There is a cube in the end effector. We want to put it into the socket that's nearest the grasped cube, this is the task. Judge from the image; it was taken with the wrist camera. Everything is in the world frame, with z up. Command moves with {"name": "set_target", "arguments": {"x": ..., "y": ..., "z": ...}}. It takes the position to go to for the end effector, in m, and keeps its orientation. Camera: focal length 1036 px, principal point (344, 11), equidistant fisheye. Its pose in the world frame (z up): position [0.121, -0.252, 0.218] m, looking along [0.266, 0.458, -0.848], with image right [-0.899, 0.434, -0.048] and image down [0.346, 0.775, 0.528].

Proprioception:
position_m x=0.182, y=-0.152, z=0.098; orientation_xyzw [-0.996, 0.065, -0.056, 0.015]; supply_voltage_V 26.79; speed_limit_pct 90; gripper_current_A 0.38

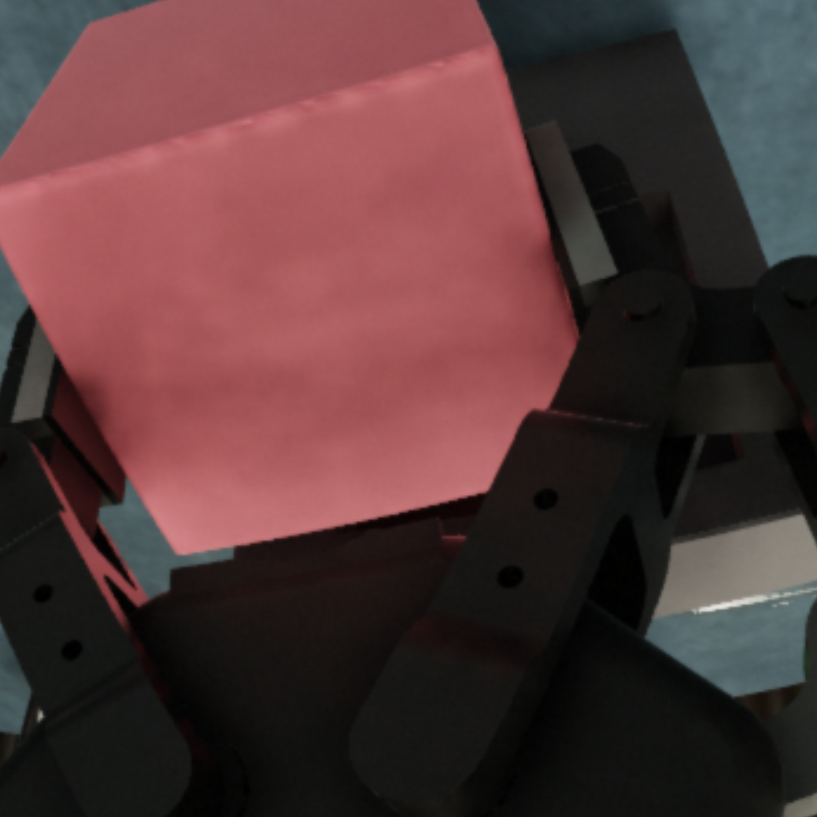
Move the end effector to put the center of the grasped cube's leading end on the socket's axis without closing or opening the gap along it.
{"name": "set_target", "arguments": {"x": 0.157, "y": -0.149, "z": 0.088}}
